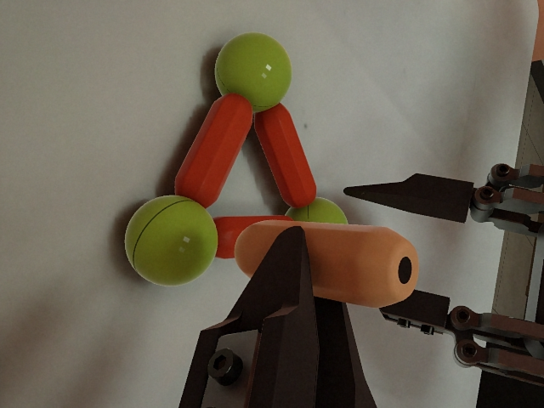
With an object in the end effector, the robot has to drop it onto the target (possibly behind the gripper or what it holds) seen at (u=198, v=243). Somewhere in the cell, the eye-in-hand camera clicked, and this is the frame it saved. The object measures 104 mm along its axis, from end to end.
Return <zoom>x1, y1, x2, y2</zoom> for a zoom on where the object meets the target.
<zoom>120, 160, 270, 310</zoom>
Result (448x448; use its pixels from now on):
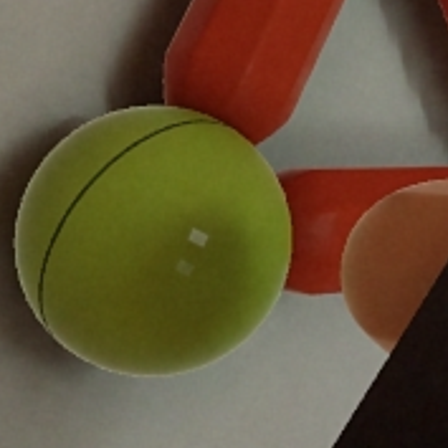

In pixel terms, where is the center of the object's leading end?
[230, 247]

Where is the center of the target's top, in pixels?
[234, 248]

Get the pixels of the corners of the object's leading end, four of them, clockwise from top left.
[140, 175], [290, 142], [310, 311], [165, 359]

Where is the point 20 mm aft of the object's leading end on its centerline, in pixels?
[343, 262]

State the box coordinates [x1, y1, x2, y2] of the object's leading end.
[140, 142, 310, 359]

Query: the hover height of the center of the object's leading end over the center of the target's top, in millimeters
5.1

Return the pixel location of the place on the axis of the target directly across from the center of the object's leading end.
[259, 250]

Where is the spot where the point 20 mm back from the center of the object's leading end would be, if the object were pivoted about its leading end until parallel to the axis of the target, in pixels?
[341, 258]

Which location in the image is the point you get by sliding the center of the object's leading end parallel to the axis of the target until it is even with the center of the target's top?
[205, 244]

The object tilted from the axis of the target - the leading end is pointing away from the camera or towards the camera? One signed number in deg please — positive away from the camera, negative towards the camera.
-1

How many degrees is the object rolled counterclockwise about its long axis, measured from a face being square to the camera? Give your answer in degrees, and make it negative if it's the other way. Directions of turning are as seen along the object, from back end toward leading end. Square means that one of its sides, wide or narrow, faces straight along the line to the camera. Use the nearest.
19

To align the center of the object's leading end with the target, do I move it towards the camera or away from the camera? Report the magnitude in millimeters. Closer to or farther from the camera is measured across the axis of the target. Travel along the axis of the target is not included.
4.1 mm away

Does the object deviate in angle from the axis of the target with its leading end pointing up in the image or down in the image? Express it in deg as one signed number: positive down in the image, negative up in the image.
-1

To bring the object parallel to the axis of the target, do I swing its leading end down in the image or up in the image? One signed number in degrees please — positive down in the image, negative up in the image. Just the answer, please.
1
